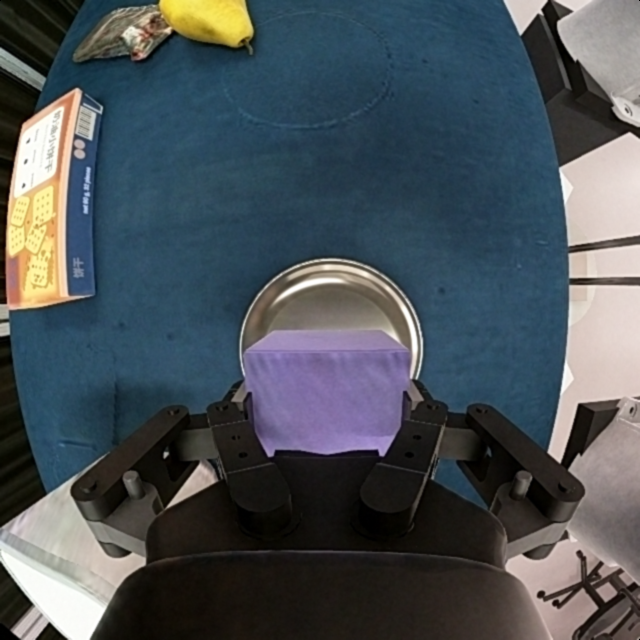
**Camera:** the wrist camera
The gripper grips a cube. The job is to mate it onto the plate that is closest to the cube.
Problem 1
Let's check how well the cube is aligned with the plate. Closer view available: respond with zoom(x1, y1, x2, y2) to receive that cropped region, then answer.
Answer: zoom(150, 140, 510, 500)
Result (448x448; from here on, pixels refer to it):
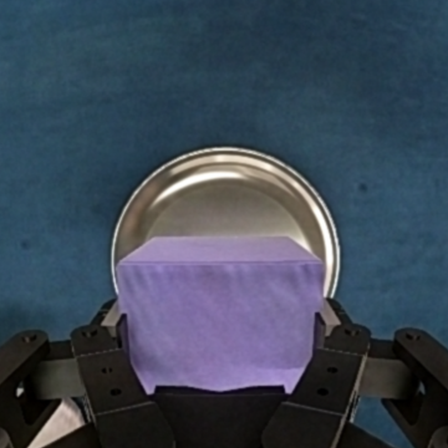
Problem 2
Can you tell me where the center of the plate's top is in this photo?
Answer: [225, 270]
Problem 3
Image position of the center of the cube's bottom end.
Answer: [222, 305]
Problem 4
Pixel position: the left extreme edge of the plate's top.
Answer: [129, 269]
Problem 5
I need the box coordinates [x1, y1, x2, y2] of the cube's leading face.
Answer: [153, 235, 290, 367]
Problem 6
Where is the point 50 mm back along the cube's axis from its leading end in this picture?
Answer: [222, 342]
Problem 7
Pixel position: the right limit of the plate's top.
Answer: [320, 269]
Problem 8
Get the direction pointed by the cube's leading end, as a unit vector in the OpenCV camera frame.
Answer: [0.02, -0.09, 1.00]
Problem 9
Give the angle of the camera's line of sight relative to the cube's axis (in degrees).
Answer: 17°
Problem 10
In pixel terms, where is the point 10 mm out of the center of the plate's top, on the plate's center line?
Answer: [225, 274]
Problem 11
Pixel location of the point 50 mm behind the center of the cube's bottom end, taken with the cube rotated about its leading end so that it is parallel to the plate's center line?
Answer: [221, 343]
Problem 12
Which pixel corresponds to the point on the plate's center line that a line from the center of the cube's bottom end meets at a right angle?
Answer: [225, 278]
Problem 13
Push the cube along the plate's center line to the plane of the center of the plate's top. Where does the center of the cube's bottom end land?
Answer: [222, 295]
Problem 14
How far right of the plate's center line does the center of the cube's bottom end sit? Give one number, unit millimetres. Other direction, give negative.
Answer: -2
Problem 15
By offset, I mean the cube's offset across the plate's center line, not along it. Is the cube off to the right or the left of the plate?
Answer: It's off to the left.
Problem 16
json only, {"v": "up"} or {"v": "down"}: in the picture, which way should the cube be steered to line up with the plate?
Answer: {"v": "up"}
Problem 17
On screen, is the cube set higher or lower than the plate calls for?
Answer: lower
